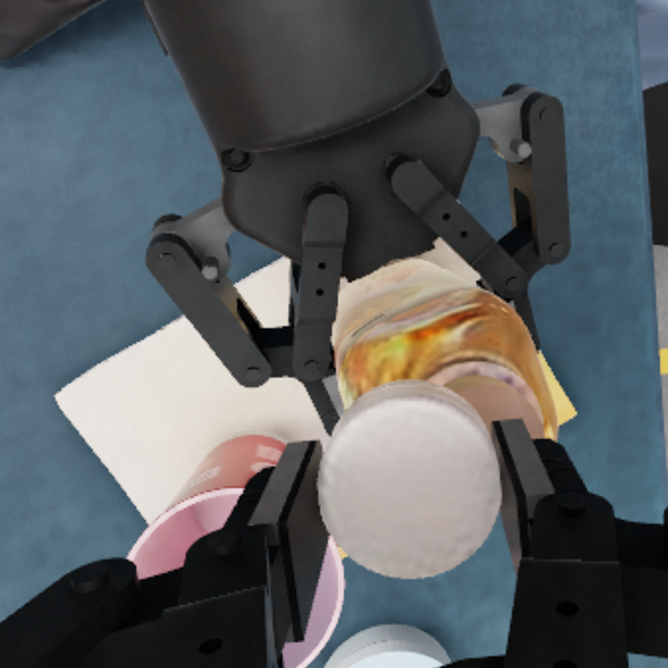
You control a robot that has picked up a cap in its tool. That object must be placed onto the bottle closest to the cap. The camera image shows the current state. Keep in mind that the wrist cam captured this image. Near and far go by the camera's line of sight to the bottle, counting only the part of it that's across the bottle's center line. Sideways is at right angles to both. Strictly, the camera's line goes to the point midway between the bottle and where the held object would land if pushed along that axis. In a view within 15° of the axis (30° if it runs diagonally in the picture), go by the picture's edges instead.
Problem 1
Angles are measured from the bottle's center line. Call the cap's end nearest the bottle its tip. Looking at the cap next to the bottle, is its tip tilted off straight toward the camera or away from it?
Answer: Its tip is tilted off away from the camera.
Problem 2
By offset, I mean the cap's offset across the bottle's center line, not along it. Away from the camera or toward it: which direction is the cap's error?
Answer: Toward the camera.
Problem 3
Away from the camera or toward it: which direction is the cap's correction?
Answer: Away from the camera.
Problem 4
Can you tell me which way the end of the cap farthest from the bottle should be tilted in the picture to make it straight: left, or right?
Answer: Right
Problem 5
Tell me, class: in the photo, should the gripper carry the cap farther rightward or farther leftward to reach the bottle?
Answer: It should carry it farther rightward.
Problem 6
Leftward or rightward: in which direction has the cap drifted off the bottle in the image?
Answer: Leftward
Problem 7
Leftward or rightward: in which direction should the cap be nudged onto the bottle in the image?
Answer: Rightward
